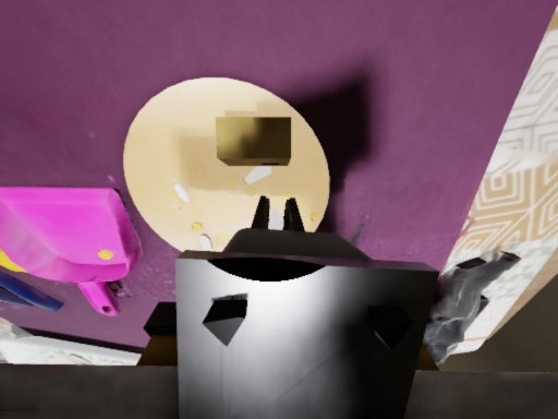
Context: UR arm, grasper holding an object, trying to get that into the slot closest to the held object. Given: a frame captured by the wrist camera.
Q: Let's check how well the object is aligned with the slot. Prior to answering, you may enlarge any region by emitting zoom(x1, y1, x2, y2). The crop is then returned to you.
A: zoom(230, 130, 340, 240)
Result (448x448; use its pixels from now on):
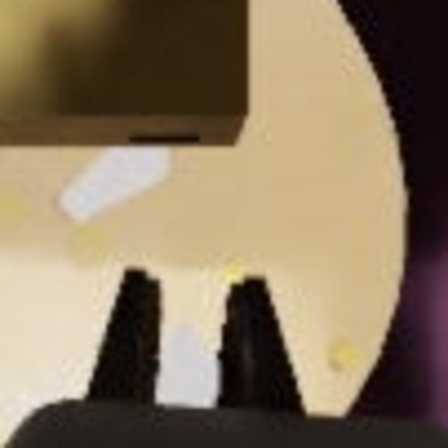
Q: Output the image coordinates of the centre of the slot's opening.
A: (164, 138)
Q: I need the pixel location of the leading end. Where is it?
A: (183, 320)
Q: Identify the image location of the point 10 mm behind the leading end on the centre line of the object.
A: (186, 372)
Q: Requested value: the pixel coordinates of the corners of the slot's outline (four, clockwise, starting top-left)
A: (128, 135), (199, 135), (198, 141), (130, 142)
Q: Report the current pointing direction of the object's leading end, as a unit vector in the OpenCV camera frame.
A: [-0.04, -1.00, -0.09]
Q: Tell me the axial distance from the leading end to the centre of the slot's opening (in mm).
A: 36.4 mm
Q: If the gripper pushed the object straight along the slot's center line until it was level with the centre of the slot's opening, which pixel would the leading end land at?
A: (181, 122)
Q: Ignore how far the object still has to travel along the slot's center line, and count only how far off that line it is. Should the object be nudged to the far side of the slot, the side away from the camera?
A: Yes
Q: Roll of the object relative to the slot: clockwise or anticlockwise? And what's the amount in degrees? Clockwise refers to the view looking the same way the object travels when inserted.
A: Unclear from this view: somewhere between 26.0 degrees clockwise and 6.0 degrees anticlockwise. A closer look or another angle would help.
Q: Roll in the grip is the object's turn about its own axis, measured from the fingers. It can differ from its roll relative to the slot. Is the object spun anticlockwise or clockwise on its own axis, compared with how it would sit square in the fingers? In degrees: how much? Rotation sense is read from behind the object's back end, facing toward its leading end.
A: Unclear from this view: somewhere between 13.0 degrees clockwise and 20.0 degrees anticlockwise. A closer look or another angle would help.
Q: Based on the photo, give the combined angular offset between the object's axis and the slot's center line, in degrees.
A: 2.2 degrees
